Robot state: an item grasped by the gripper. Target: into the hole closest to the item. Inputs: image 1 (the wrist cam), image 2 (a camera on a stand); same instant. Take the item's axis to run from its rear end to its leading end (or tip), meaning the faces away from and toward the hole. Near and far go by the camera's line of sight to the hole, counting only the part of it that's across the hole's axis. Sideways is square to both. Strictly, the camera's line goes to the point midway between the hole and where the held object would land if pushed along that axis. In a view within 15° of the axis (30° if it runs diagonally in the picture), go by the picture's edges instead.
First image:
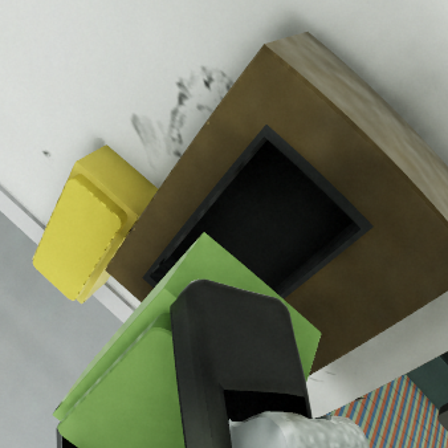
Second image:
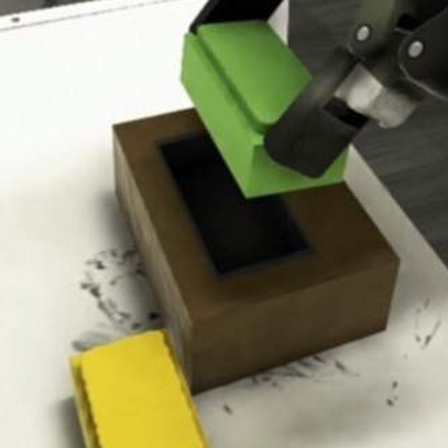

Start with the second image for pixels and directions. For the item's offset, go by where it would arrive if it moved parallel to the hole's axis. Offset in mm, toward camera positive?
4.1 mm
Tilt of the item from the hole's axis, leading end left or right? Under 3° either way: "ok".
left
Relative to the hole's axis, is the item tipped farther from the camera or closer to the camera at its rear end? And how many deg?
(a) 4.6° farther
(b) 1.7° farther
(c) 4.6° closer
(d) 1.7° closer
a
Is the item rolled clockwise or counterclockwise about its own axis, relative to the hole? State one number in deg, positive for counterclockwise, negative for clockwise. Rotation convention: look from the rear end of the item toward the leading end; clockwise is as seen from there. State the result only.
-1.0
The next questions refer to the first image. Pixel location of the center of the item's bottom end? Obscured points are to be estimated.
(184, 352)
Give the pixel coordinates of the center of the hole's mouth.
(240, 254)
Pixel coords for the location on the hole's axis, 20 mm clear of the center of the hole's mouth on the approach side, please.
(209, 292)
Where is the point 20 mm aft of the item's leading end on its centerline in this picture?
(149, 412)
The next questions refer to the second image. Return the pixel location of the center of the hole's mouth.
(228, 193)
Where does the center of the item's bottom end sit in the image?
(254, 127)
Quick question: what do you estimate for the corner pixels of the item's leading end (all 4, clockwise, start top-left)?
(179, 80), (261, 71), (342, 182), (246, 198)
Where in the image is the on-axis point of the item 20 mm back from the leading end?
(262, 75)
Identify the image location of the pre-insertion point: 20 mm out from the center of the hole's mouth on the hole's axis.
(230, 150)
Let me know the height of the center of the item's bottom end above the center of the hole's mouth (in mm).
34.6 mm
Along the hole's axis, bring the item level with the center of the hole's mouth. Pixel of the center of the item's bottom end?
(249, 202)
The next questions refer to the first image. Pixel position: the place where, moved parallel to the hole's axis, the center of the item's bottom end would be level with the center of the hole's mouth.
(240, 279)
